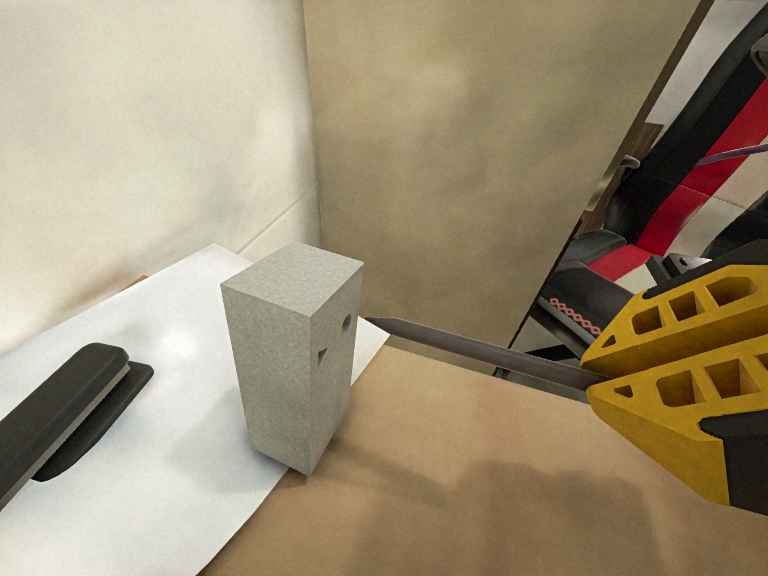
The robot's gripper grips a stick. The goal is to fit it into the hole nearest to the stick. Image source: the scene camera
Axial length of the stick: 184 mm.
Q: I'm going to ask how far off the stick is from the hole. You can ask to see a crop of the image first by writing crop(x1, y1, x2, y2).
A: crop(320, 280, 440, 400)
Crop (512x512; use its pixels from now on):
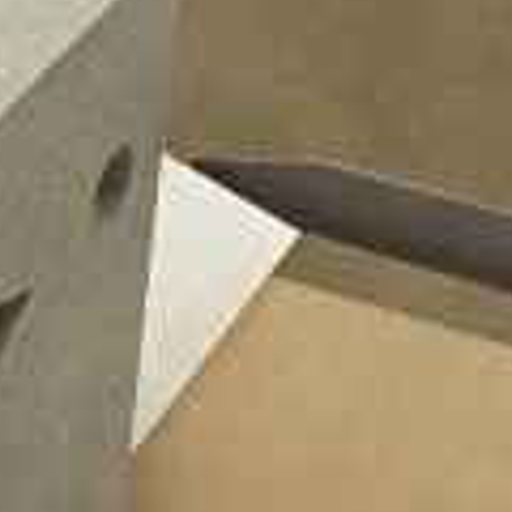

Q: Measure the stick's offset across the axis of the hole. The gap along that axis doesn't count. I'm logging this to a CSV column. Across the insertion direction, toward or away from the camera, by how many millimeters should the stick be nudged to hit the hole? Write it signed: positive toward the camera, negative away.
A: 4.1

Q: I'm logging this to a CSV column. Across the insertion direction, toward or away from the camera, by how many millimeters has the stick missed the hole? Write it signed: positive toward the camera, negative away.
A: -4.1

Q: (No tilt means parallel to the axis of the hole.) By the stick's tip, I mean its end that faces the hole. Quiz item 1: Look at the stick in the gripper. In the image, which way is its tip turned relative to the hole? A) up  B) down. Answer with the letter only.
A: B
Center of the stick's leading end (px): (189,162)
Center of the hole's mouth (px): (112,188)
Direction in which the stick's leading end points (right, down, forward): [-0.94, -0.24, 0.26]
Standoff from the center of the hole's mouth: 6.1 mm
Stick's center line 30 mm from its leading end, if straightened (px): (449,253)
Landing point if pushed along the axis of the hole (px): (140,145)
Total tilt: 4°
